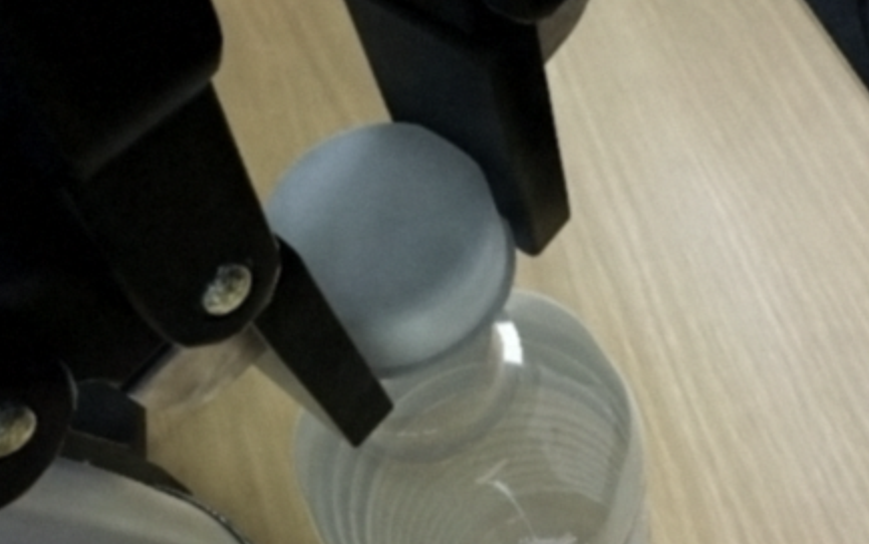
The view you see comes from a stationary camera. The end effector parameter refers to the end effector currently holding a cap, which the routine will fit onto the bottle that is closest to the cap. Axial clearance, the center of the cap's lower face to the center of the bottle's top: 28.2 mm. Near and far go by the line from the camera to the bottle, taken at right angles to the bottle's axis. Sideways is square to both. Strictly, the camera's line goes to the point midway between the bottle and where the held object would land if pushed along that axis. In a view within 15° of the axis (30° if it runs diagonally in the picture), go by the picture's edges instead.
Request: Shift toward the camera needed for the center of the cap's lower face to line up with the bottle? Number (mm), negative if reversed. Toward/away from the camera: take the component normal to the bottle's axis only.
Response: -3.6
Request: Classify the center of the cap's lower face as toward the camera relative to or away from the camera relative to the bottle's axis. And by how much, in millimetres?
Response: Toward, 3.6 mm
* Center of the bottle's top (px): [416, 355]
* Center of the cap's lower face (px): [397, 270]
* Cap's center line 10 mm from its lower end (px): [375, 226]
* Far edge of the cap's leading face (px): [352, 186]
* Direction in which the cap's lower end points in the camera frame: [0.20, 0.44, 0.88]
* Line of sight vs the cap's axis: 33.8 degrees
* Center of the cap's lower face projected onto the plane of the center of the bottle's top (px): [444, 365]
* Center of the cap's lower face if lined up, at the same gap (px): [364, 259]
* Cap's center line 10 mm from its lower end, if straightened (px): [375, 226]
